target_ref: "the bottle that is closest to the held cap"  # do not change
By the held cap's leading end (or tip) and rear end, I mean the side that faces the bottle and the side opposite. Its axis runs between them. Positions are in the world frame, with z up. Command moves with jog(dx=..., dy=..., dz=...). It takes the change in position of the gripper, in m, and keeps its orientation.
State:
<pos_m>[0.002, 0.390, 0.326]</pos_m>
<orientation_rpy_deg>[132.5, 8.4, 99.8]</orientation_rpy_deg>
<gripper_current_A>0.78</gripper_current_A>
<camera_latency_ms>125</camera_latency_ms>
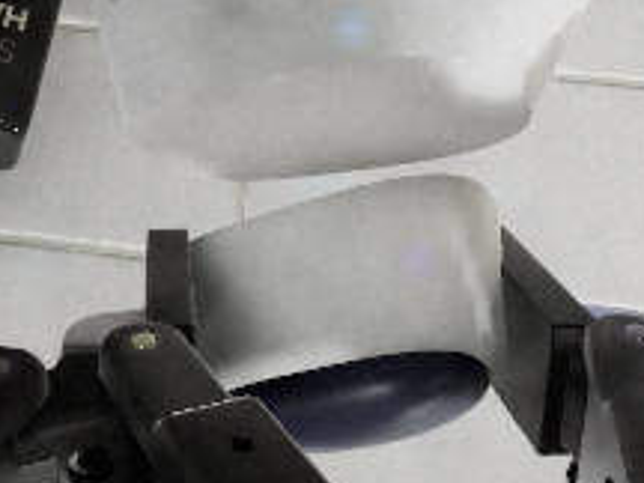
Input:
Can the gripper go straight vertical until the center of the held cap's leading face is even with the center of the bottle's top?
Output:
jog(dx=0.000, dy=0.000, dz=-0.007)

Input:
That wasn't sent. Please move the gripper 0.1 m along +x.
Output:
jog(dx=0.100, dy=0.000, dz=0.000)
